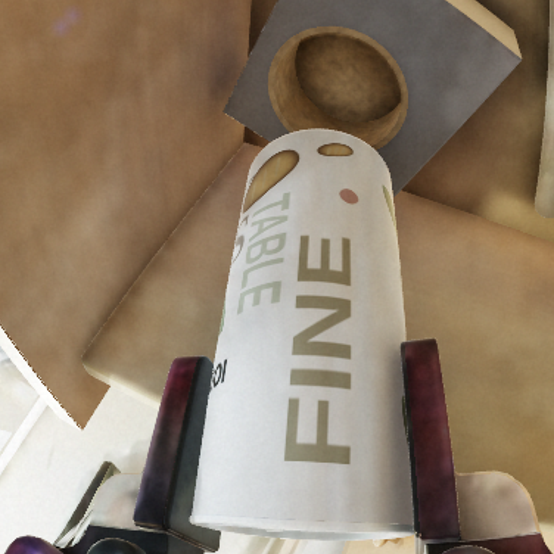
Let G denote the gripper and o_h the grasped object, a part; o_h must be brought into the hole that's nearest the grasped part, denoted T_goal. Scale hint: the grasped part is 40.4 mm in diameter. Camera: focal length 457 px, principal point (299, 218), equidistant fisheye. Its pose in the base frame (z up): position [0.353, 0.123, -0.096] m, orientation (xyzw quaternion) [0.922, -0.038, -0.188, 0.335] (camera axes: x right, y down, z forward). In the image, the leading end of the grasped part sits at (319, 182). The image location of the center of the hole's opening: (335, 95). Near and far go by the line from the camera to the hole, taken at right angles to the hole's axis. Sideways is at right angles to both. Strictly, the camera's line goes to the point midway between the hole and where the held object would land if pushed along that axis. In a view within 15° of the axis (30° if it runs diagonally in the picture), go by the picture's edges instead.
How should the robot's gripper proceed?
Swing the part's tail end 16.4° left, pivoting on its leading end. Move the part 8 mm left and 13 mm towards the camera. Then guide it straight in.
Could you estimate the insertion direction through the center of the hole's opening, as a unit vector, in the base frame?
[0.00, 0.00, -1.00]
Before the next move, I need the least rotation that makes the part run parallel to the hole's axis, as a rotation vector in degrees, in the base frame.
[-9, -14, 0]
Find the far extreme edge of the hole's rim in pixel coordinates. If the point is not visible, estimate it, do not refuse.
(310, 142)
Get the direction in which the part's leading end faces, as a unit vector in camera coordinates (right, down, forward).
[0.06, -0.74, 0.68]
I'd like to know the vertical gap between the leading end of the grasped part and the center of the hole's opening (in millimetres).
25
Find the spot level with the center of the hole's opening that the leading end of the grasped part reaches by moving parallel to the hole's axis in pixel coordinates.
(341, 138)
